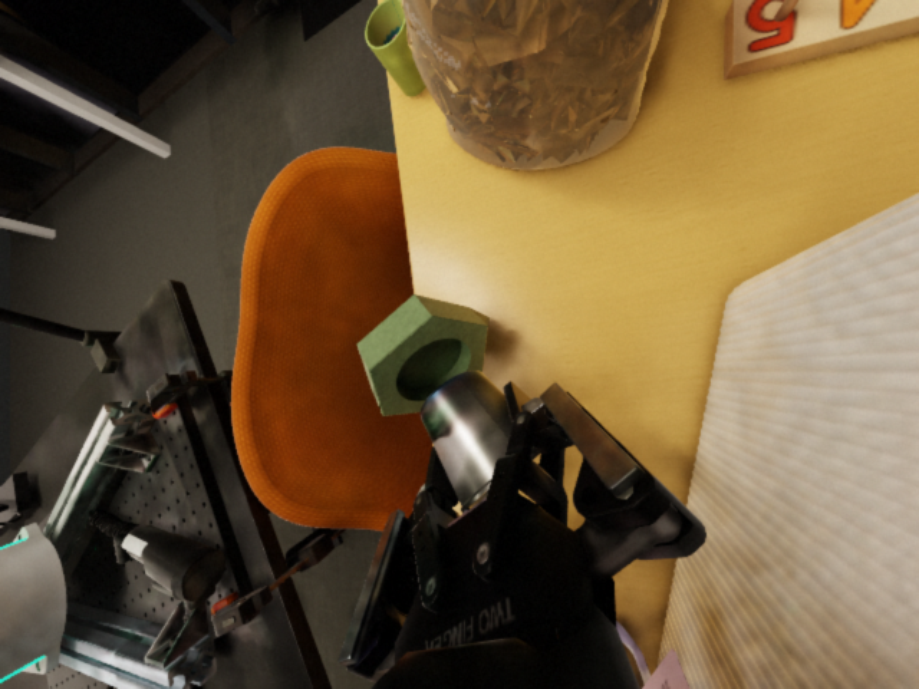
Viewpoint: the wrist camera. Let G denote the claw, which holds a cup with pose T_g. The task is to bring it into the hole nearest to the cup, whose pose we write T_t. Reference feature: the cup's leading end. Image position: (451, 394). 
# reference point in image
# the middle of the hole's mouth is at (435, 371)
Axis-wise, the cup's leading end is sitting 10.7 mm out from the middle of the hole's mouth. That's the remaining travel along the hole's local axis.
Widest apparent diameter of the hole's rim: 83 px
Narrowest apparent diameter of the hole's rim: 50 px
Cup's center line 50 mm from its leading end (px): (495, 455)
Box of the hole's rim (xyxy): [396, 338, 470, 401]
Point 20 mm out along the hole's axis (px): (449, 392)
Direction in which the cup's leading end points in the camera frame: [-0.55, -0.68, 0.48]
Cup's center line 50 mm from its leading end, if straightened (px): (492, 454)
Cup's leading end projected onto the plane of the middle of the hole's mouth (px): (444, 384)
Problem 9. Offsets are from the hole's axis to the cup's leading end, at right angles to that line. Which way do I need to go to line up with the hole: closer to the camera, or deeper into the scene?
Closer to the camera.
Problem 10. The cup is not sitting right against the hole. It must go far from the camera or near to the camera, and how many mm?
Near to the camera, by 18.7 mm.
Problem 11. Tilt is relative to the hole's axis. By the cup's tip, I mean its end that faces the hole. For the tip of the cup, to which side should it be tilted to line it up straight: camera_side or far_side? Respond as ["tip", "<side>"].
["tip", "far_side"]
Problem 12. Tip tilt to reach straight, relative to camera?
10° away from the camera.
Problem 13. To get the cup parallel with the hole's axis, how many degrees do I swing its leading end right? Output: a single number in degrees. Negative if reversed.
1
